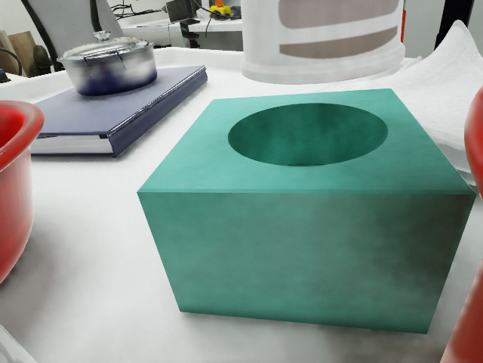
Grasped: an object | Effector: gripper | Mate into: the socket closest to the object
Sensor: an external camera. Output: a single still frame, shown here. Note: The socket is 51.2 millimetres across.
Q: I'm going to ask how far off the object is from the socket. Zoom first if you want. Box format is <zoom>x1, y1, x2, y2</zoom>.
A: <zoom>180, 0, 480, 300</zoom>
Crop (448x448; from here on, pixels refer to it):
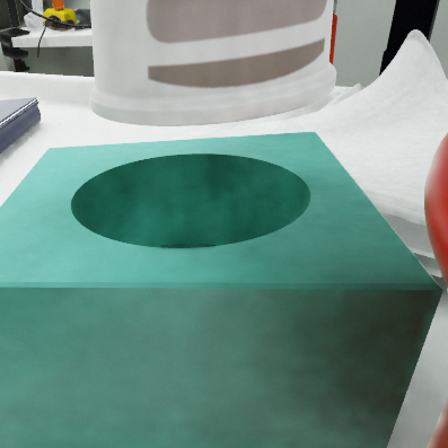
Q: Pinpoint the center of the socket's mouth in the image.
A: (184, 191)
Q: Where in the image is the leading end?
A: (204, 93)
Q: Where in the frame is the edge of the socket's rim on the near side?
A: (181, 248)
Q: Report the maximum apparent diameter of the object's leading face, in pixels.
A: 244 px
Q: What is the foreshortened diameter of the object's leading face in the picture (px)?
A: 55 px
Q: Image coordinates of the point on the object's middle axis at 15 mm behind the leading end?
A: (205, 5)
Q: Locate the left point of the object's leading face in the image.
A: (92, 103)
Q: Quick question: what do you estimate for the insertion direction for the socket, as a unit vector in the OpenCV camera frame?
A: [0.12, 0.84, 0.53]
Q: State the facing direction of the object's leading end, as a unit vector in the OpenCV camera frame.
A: [0.13, 0.84, 0.53]
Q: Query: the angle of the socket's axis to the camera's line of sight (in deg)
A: 67°
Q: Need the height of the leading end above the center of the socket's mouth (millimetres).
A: 20.6 mm
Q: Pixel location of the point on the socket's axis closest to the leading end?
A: (183, 94)
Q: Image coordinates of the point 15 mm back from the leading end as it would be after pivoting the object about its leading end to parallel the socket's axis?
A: (206, 5)
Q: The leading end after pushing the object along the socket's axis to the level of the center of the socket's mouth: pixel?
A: (203, 190)
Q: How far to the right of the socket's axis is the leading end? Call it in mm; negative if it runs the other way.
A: +4.1
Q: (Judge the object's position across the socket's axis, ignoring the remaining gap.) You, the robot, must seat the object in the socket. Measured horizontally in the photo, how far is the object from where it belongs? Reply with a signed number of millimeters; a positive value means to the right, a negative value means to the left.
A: +4.1 mm
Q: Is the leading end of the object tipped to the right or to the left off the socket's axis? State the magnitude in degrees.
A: right, 1°
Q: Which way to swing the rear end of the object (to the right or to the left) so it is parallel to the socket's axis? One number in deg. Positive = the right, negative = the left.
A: +1
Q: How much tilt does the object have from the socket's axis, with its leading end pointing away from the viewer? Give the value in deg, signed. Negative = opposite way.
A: +1
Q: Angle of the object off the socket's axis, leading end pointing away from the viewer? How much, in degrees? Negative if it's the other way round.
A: +1
